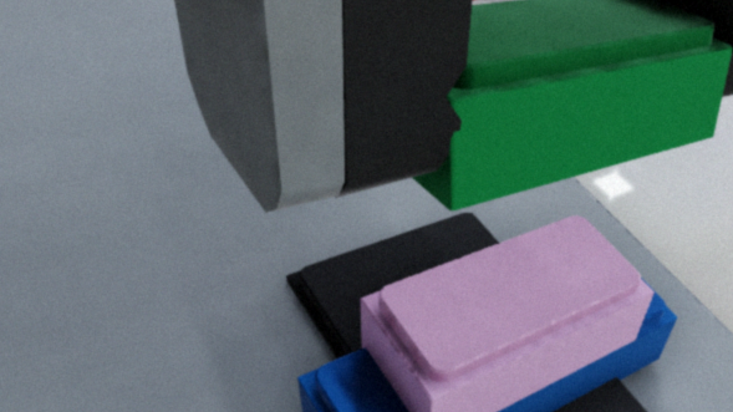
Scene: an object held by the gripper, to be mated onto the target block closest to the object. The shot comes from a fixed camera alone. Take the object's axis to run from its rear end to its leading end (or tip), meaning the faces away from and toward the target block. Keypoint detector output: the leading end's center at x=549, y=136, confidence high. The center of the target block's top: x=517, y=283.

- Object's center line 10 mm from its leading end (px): x=557, y=37
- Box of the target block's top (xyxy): [372, 210, 649, 378]
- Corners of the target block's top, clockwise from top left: x=372, y=287, x=581, y=210, x=649, y=280, x=437, y=378
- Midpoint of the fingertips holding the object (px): x=538, y=116
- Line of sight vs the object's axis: 65.4°
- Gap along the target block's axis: 19.6 mm
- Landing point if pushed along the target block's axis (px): x=522, y=269

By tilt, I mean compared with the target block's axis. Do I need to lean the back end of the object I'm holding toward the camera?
Yes.

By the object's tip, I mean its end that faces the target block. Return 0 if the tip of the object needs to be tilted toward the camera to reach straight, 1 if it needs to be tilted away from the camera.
1

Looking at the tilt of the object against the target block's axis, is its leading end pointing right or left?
Right

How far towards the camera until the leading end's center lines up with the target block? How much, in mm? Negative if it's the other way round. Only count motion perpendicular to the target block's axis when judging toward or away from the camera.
+2.4

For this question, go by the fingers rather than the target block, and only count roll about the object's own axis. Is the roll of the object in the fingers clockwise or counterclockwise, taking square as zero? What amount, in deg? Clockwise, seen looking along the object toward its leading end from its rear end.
Clockwise, 1.0°
